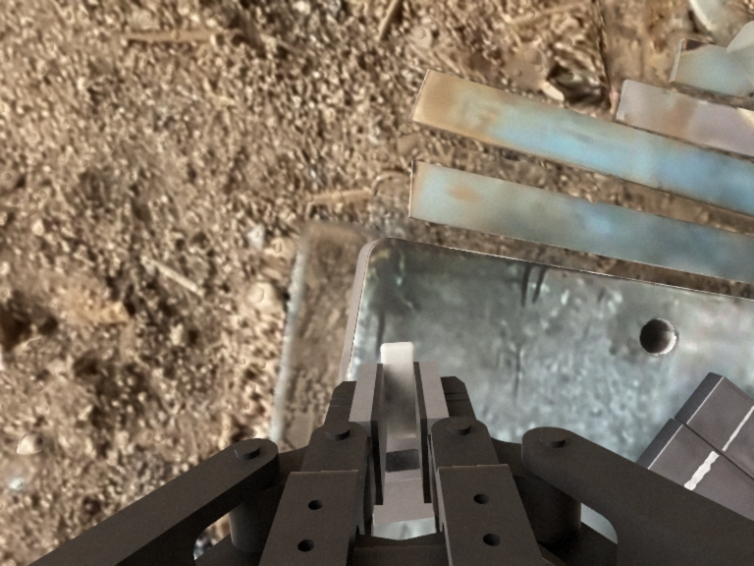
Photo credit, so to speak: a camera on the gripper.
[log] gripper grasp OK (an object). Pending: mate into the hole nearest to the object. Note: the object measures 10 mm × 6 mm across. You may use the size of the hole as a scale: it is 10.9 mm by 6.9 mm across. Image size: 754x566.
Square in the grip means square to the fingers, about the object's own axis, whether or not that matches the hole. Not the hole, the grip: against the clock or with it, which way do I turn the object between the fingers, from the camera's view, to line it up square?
with
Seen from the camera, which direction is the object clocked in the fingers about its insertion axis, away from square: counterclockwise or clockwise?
counterclockwise
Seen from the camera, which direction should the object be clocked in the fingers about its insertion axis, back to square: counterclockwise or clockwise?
clockwise
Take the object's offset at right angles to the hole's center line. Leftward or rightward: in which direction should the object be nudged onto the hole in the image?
Leftward
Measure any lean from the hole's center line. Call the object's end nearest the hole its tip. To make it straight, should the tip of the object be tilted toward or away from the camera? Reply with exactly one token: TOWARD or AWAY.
AWAY
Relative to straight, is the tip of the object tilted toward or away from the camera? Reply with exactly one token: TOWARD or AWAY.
TOWARD
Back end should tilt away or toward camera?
toward
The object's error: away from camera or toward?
Away from the camera.
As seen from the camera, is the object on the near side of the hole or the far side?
far
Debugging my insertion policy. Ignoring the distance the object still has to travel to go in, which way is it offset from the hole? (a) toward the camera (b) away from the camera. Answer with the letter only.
b
